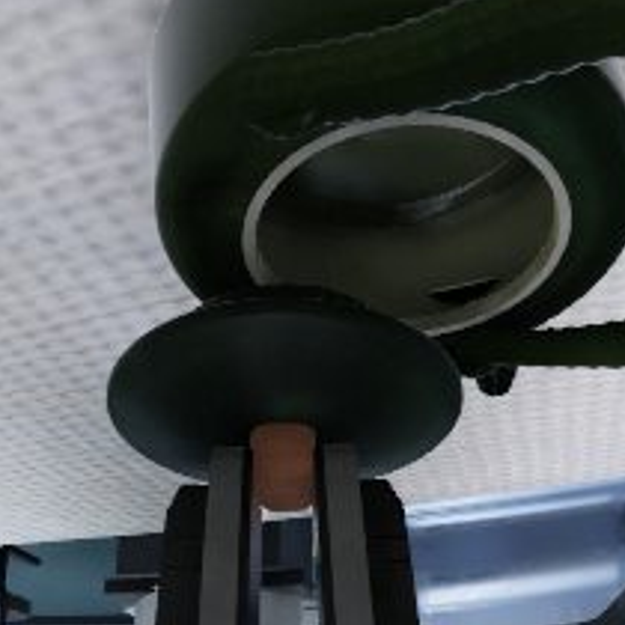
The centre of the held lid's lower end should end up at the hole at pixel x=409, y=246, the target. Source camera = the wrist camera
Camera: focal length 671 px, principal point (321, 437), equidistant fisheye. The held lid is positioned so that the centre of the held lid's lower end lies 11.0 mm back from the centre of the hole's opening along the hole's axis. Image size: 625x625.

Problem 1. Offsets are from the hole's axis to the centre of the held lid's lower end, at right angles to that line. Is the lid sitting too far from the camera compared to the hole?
Yes
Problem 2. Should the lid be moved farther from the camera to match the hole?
No
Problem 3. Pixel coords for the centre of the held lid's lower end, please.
(284, 357)
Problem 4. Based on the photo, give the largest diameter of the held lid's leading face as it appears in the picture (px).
232 px
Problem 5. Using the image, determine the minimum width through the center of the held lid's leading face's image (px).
132 px
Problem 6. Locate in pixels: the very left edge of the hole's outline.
(255, 257)
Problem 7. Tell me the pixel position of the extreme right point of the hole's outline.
(557, 243)
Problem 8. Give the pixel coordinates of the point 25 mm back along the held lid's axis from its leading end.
(285, 485)
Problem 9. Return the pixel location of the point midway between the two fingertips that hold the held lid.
(286, 512)
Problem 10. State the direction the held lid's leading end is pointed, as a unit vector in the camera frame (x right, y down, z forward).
[-0.03, -0.89, 0.46]
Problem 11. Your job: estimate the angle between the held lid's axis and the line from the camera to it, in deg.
56°
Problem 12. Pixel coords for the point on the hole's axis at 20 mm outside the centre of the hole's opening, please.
(423, 343)
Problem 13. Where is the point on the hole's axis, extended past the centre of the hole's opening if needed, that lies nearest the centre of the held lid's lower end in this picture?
(416, 297)
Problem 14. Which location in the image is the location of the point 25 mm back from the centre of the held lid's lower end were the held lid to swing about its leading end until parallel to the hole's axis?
(285, 486)
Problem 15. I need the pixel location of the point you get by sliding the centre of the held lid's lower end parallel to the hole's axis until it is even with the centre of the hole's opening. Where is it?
(284, 309)
